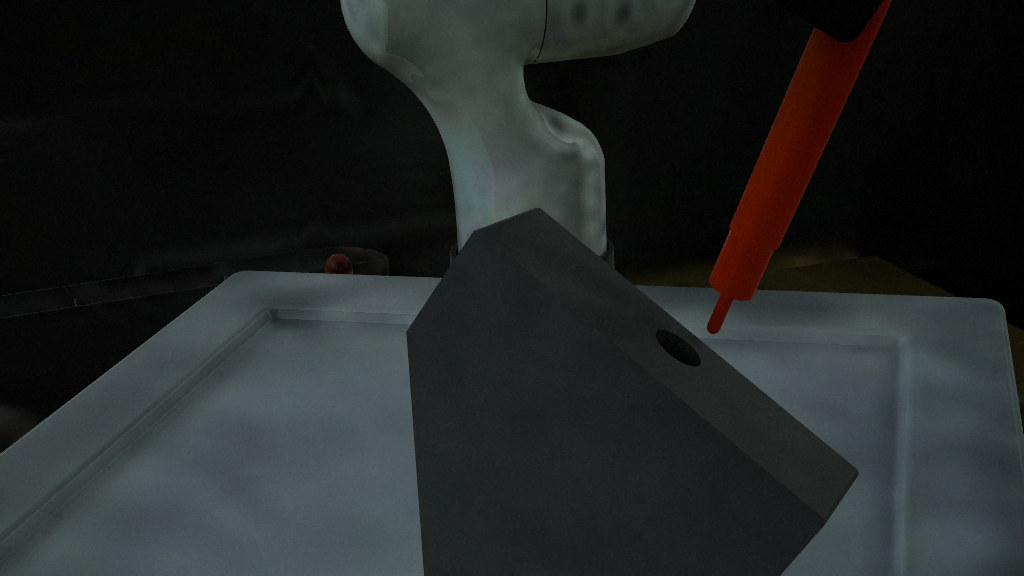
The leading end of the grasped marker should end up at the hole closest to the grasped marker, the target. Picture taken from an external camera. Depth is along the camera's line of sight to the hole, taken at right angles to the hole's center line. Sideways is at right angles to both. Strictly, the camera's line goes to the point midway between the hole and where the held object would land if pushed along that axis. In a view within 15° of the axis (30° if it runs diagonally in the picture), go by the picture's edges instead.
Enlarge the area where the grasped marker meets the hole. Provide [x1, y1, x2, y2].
[590, 140, 890, 440]
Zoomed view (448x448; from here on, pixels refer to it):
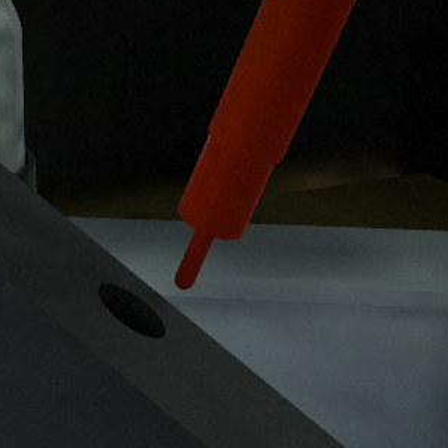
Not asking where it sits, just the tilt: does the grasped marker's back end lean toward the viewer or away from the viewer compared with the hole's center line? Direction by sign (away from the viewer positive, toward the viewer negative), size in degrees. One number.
-6
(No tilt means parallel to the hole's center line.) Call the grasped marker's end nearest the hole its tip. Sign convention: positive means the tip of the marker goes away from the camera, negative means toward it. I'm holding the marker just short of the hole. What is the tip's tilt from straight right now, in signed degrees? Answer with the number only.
6
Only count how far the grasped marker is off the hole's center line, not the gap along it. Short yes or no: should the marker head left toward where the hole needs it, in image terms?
Yes
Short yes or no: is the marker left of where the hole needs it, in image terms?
No
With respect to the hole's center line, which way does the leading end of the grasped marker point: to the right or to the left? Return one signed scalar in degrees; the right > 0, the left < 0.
13
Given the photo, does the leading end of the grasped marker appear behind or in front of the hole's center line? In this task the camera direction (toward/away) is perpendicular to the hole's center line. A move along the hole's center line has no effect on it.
Behind
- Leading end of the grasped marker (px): [180, 288]
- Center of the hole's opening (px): [131, 310]
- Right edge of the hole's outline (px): [164, 335]
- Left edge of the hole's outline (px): [99, 285]
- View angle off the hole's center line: 68°
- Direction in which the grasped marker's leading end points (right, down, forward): [-0.30, 0.83, 0.46]
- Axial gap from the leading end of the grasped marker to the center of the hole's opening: 2.2 mm
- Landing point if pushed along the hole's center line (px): [170, 302]
